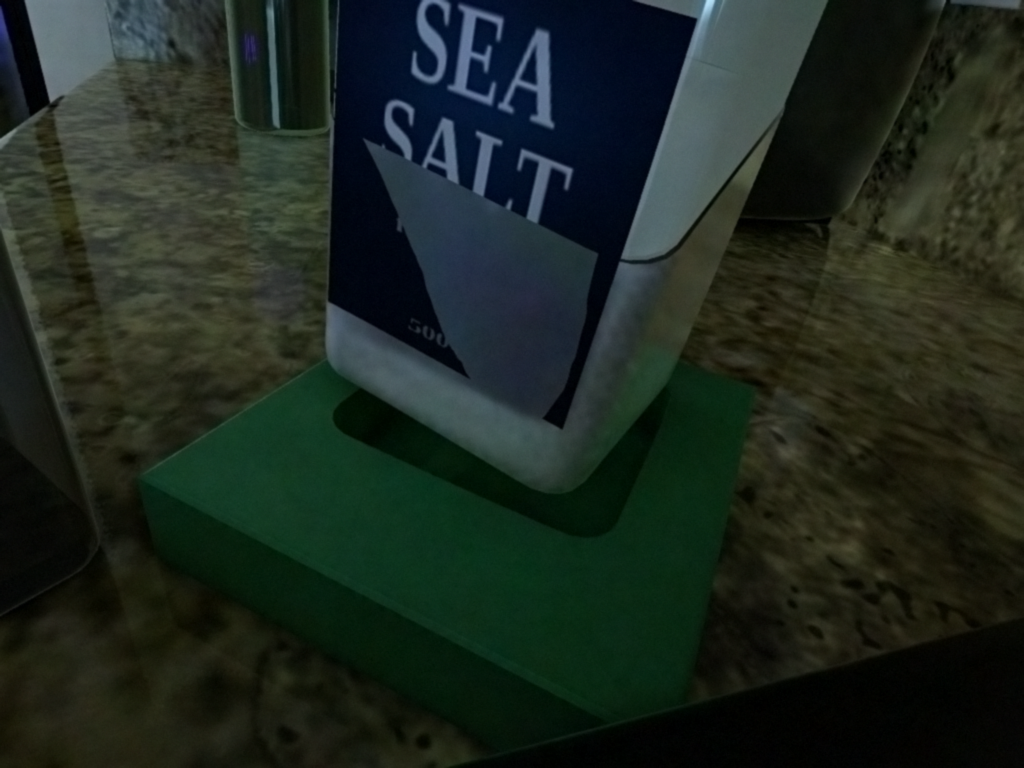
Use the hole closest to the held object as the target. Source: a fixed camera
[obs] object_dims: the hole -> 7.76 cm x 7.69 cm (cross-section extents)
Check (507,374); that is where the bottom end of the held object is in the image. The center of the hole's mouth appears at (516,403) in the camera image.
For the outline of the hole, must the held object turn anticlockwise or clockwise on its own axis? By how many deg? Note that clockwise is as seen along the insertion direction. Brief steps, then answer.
Across its bottom, its midline runs from (406,322) to (624,434)
Matched to the hole, that would run from (397,327) to (629,426)
So it's rolled about 7° clockwise
Answer: anticlockwise, 7°

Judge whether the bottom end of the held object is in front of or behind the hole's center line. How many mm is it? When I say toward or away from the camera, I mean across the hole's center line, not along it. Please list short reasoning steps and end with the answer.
Bottom at (507,374), hole at (516,403)
Gap along the axis ≈ 7.2 mm
Pushed straight in, it lands at (504,395)
Its miss has a component of 5.4 px away from the viewer
Scale that way ≈ 1.98 px/mm
Offset = 5.4 / 1.98 = 2.7 mm
Answer: behind, 2.7 mm

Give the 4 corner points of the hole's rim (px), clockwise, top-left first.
(312,423), (462,312), (678,386), (604,550)

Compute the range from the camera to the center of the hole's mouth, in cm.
17.3 cm

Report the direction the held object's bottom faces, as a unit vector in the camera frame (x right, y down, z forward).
[-0.20, 0.82, 0.54]
